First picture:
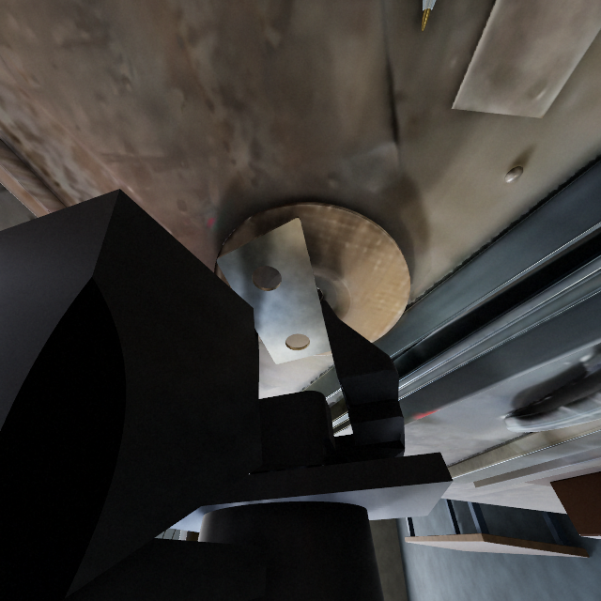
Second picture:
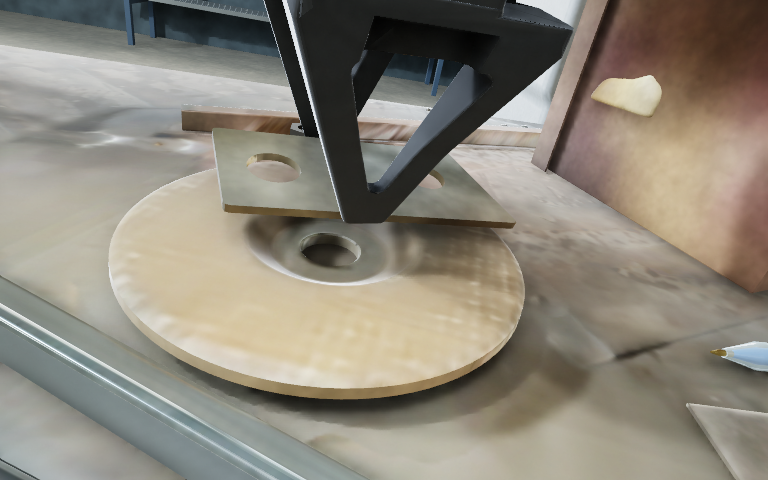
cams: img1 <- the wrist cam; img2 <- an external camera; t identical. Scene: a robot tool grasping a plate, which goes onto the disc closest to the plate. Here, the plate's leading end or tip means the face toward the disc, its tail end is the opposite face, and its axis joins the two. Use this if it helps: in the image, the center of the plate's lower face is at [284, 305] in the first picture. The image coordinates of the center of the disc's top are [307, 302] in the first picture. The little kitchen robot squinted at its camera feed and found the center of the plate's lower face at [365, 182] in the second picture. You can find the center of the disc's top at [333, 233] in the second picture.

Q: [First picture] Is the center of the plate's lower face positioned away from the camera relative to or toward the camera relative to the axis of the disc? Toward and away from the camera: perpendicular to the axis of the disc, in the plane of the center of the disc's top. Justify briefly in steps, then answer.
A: The first picture: leading end at [284, 305], disc at [307, 302]
The second picture: leading end at [365, 182], disc at [333, 233]
Let g be the gap along the axis, d the offset away from the first picture's camera, and s the offset to the right in the first picture
s ≈ -15.8 mm
In the first picture it looks 4.2 mm out along the axis: 0.68 g + 0.73 d + 0.05 s = 4.2
In the second picture it looks 9.4 mm across the axis (right is positive): -0.99 d - 0.11 s = 9.4
Solving: g = 15.6 mm, d = -7.7 mm
Answer: toward
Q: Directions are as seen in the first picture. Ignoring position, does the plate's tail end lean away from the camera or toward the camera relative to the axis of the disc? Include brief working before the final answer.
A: Leading end at [284, 305]
10 mm back along its center line: [284, 315]
If it were straight, that would be at [282, 316]
The difference has a component of 1.2 px toward the camera
At about 1.05 px/mm, that's 1.2 / 1.05 = 1.1 mm
Its tail end leans asin(1.1 / 10) = 6° that way, so its leading end points away from the camera
Answer: toward
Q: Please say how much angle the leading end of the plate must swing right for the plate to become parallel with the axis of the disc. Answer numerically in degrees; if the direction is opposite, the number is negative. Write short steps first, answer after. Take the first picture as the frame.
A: Leading end at [284, 305]
10 mm back along its center line: [284, 315]
If it were straight, that would be at [282, 316]
The difference has a component of 2.0 px right
At about 1.54 px/mm, that's 2.0 / 1.54 = 1.3 mm
Its tail end leans asin(1.3 / 10) = 7° that way, so its leading end points left
Answer: 7
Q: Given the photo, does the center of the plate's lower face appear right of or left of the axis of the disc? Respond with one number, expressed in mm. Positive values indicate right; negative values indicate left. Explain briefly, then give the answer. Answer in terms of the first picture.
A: Leading end at [284, 305], disc at [307, 302]
Gap along the axis ≈ 15.6 mm
Pushed straight on, it lands at [288, 291]
Its miss has a component of 21.2 px left
Scale that way ≈ 1.34 px/mm
Offset = 21.2 / 1.34 = 15.8 mm
Answer: -15.8
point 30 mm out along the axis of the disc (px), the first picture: [304, 333]
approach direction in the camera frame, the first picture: [0.11, -0.67, 0.73]
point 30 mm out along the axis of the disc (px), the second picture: [344, 156]
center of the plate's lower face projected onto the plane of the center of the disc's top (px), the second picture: [359, 217]
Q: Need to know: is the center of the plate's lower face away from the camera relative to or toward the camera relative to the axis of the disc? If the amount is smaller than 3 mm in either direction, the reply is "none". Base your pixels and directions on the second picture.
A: away
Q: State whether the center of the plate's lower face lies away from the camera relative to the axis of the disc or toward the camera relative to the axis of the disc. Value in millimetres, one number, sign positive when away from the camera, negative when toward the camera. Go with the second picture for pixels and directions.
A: 15.2
